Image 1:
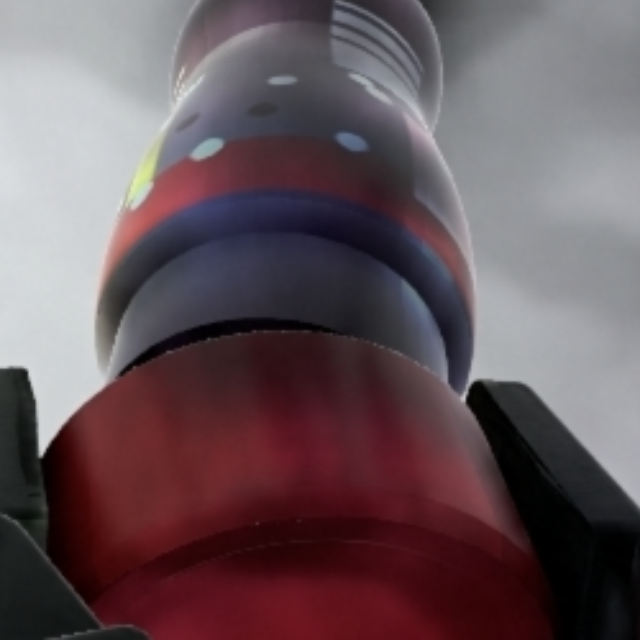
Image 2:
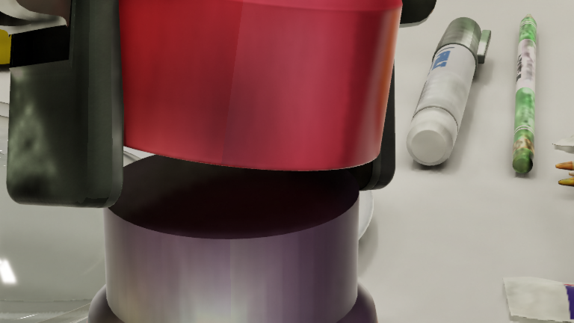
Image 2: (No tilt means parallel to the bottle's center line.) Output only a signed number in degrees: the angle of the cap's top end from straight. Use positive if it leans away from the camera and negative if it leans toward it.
8.1

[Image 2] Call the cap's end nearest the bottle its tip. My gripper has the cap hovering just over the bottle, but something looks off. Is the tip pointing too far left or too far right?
Too far left.

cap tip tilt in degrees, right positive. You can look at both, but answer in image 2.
-8.1

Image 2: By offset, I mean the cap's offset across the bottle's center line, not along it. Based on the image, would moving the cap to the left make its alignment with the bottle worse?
Yes

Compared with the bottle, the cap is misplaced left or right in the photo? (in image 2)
Left

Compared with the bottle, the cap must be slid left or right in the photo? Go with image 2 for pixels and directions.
Right
